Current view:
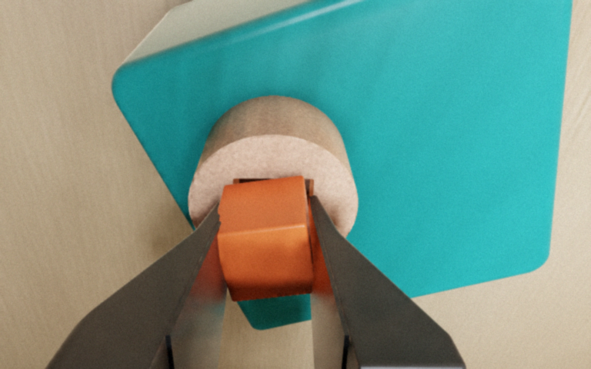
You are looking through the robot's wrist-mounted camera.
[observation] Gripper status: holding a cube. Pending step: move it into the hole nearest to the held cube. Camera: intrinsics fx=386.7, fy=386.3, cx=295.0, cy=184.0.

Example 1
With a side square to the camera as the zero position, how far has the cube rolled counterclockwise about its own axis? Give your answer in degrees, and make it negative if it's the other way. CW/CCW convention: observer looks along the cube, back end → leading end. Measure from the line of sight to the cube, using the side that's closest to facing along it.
13

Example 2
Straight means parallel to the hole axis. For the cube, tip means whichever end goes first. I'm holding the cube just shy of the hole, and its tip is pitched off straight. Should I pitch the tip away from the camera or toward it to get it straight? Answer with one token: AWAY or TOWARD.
TOWARD

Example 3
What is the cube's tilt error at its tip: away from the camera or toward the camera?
The tip is off by 2° away from the camera.

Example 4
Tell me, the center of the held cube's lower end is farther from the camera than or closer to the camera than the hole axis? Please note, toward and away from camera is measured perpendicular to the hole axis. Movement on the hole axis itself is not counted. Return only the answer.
closer

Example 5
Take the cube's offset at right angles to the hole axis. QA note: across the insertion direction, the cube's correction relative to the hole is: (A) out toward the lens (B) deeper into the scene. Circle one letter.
B

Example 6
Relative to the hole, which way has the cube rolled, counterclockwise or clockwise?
counterclockwise

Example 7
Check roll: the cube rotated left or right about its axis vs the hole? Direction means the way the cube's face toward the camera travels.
left

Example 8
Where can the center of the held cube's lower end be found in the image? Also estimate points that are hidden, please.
x=270, y=212

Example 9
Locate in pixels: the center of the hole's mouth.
x=273, y=211

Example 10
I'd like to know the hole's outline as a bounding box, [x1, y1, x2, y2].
[232, 178, 314, 240]

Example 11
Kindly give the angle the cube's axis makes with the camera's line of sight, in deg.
36°

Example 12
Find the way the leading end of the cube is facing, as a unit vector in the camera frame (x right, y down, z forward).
[-0.01, -0.53, 0.85]

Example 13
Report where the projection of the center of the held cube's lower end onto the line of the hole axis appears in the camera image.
x=273, y=215

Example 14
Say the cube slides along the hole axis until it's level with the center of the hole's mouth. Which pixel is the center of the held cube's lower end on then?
x=270, y=208
